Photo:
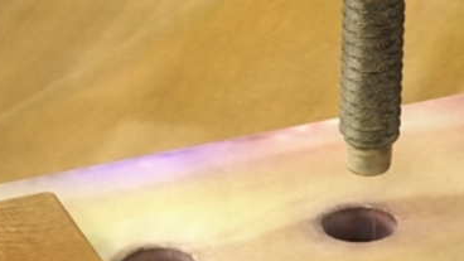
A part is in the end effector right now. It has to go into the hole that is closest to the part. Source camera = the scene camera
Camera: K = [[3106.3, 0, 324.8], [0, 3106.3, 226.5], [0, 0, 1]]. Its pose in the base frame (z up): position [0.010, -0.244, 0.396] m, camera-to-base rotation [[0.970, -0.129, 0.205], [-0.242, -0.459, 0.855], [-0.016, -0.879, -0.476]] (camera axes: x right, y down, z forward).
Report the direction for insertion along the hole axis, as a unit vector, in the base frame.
[0.00, 0.00, -1.00]
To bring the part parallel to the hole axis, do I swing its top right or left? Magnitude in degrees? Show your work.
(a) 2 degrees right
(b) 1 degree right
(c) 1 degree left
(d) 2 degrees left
Bottom at (368, 166)
30 mm back along its center line: (373, 24)
If it were straight, that would be at (366, 18)
The difference has a component of 6.7 px right
At about 5.54 px/mm, that's 6.7 / 5.54 = 1.2 mm
Its top leans asin(1.2 / 30) = 2° that way, so its bottom points left
So: d
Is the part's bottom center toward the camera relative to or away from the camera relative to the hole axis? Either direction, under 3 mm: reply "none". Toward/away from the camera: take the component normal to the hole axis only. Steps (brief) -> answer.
Bottom at (368, 166), hole at (359, 223)
Gap along the axis ≈ 11.2 mm
Pushed straight in, it lands at (368, 219)
Its miss has a component of 3.9 px away from the camera
Scale that way ≈ 2.54 px/mm
Offset = 3.9 / 2.54 = 1.5 mm
So: none
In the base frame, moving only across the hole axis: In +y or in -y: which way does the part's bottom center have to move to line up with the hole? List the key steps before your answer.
Move right ≈ -1.7 mm, along [0.97, -0.25, 0.00]
Move away from the camera ≈ -1.5 mm, along [0.25, 0.97, 0.00]
y: -1.7 × -0.25 + -1.5 × 0.97 = -1.0 mm
So: -y
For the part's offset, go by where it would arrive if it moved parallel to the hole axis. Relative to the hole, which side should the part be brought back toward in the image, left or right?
Left
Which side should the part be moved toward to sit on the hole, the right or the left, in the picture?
left
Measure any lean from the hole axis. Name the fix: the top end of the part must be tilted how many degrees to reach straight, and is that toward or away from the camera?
5 degrees away from the camera
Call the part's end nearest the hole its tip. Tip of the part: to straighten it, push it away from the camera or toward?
Toward
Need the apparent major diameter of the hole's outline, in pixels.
76 px
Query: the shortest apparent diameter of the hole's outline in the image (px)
36 px
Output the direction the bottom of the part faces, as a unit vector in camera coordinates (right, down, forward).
[-0.02, 0.84, 0.54]
